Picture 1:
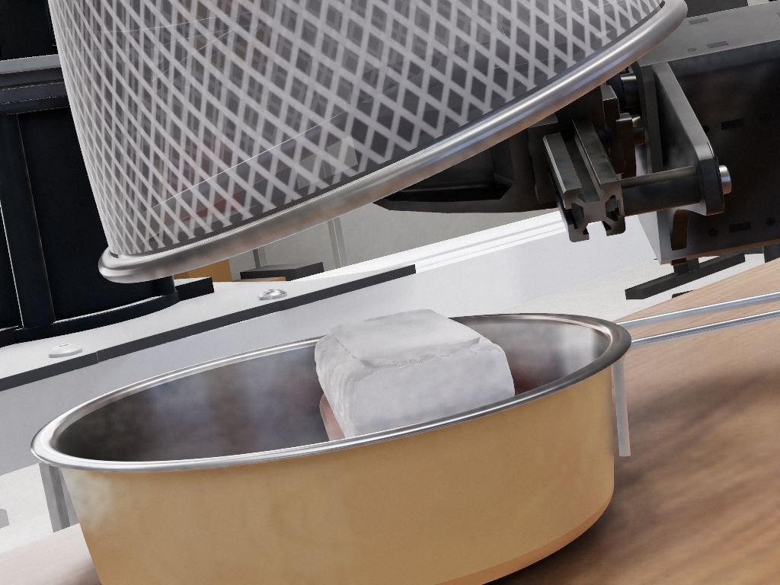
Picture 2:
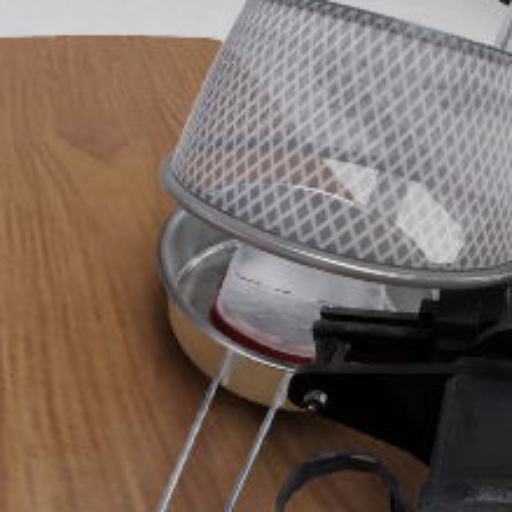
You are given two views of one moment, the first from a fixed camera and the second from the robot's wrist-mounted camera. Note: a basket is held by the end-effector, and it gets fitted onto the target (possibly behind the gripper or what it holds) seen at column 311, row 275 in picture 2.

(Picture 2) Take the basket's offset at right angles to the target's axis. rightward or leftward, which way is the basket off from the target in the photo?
rightward
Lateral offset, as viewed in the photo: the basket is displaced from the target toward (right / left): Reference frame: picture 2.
Right
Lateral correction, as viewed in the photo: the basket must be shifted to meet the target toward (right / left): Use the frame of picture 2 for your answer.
Left
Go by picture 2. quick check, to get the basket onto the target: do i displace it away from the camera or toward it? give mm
away from the camera, 4.2 mm
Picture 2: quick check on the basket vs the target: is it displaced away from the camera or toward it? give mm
toward the camera, 4.2 mm
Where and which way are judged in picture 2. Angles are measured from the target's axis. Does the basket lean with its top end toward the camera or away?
away
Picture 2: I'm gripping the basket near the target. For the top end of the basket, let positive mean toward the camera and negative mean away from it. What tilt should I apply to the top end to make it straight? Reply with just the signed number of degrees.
15
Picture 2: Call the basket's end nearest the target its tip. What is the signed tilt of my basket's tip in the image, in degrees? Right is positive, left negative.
4°
